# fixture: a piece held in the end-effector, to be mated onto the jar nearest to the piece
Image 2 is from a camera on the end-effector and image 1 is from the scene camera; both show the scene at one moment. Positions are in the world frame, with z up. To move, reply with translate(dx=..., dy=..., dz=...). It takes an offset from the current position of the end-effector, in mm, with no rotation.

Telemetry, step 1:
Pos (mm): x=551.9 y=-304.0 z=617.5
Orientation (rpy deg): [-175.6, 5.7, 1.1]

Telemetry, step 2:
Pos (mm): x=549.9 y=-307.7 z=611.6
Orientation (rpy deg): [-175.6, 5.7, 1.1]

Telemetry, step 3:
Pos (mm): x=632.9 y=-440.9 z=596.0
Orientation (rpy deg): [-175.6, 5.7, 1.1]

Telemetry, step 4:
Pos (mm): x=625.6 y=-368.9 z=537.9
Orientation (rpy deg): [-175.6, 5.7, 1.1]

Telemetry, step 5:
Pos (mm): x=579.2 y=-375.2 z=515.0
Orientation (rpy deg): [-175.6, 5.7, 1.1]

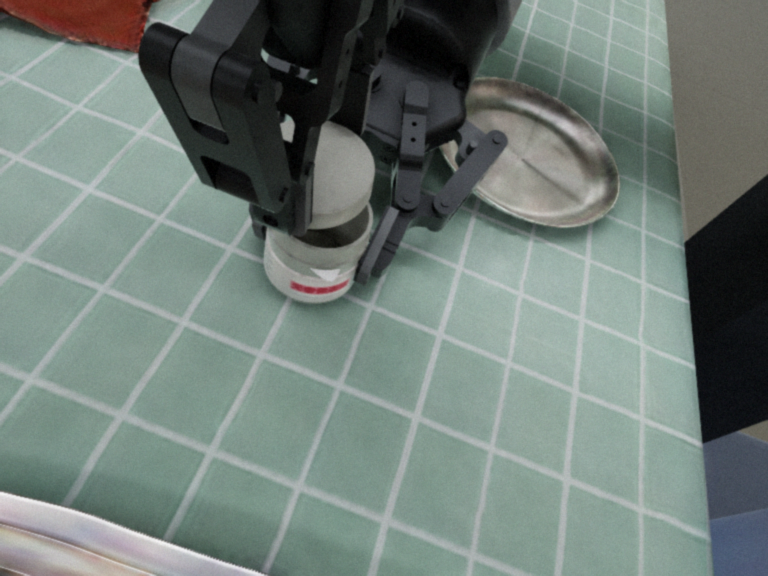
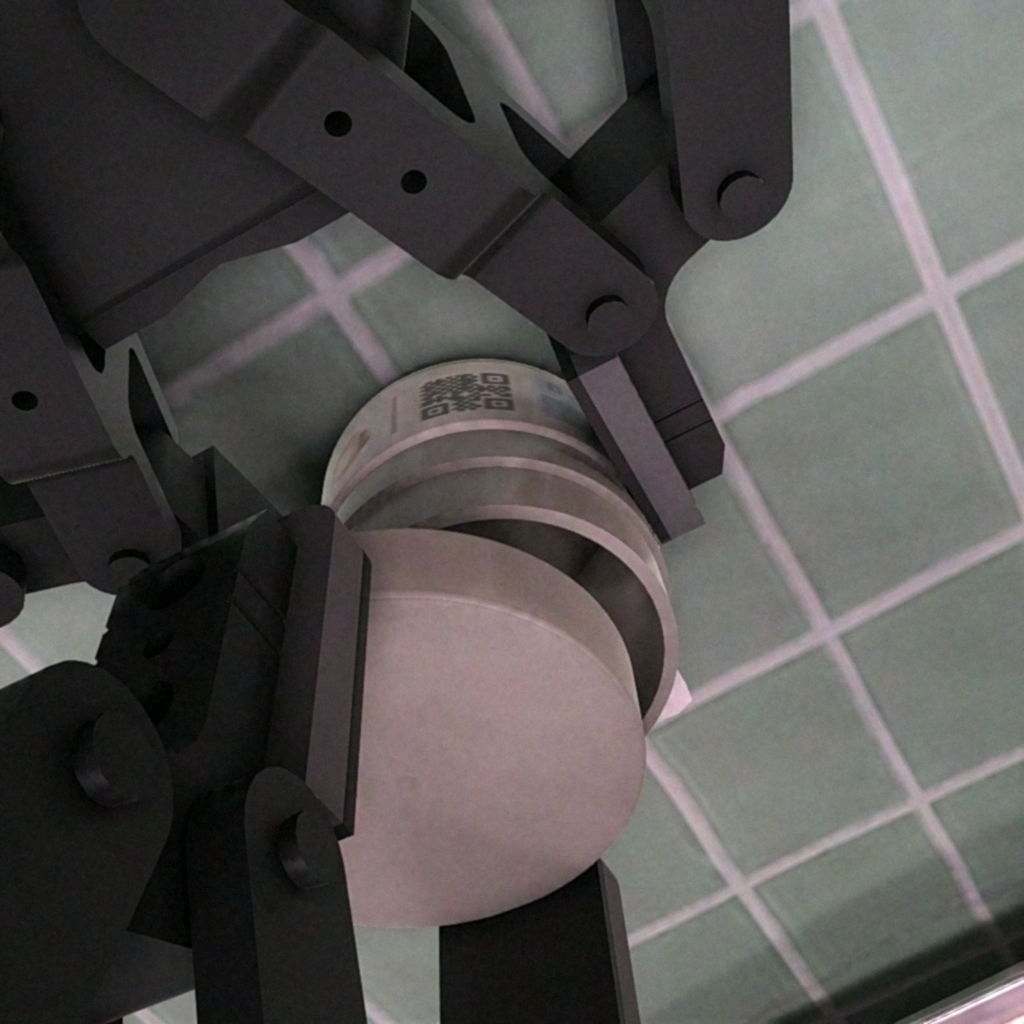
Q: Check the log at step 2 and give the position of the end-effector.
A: x=549.9 y=-307.7 z=611.6
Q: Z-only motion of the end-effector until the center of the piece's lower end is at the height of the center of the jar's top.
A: translate(dx=0.0, dy=0.0, dz=-8.5)
